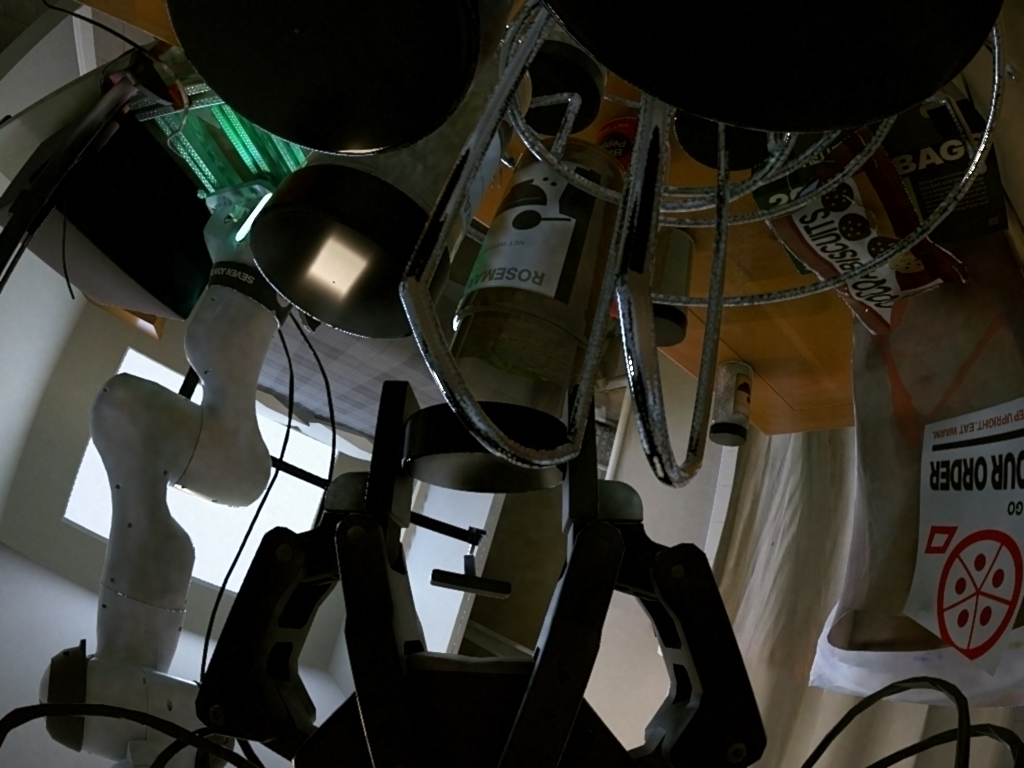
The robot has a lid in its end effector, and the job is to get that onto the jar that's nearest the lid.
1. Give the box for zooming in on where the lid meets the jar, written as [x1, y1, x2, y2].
[340, 240, 650, 550]
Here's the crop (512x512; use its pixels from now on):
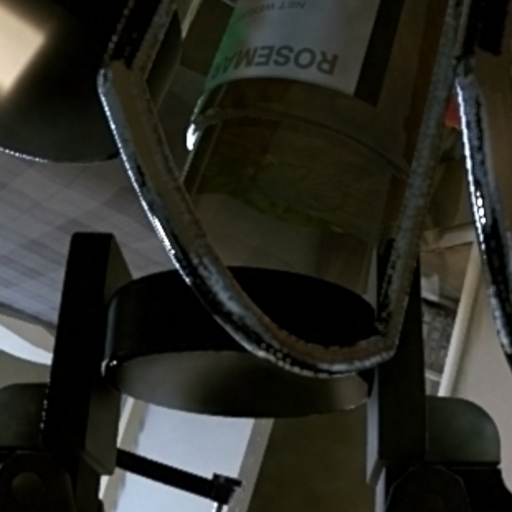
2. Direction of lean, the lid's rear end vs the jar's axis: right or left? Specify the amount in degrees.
13° right
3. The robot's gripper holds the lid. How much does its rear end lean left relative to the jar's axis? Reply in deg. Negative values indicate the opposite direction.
-13
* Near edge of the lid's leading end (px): [254, 265]
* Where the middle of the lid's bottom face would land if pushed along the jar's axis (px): [286, 182]
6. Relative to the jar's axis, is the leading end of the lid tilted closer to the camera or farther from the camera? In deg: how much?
6° farther
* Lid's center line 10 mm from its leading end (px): [239, 375]
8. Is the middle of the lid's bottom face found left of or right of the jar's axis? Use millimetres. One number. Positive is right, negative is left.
-2.1
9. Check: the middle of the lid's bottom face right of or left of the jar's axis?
Left
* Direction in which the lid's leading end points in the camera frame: [0.03, -0.90, 0.43]
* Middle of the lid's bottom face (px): [243, 318]
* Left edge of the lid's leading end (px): [109, 306]
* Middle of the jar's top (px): [297, 185]
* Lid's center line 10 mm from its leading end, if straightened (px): [225, 374]
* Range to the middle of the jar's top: 14.3 cm
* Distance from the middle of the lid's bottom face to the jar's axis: 2.1 mm
